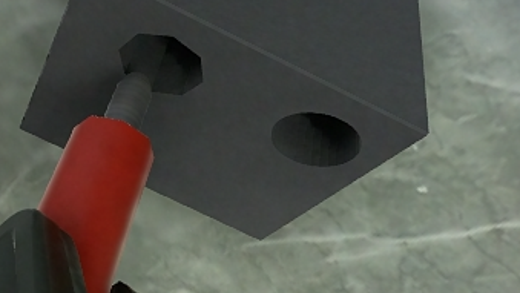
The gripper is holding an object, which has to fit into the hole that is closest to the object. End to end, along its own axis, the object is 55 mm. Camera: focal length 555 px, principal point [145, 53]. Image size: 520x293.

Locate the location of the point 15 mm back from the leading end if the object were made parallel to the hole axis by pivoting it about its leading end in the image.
[111, 150]
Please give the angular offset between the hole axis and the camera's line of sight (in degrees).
49.0
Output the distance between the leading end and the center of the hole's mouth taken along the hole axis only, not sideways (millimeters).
2.0
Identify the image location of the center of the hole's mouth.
[160, 65]
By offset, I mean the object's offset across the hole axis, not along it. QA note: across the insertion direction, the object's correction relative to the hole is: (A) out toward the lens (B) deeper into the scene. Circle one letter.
A
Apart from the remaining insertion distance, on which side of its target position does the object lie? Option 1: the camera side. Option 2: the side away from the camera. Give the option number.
2
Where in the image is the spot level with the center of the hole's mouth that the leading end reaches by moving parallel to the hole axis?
[142, 69]
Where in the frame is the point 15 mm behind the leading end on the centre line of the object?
[110, 151]
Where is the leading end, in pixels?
[139, 78]
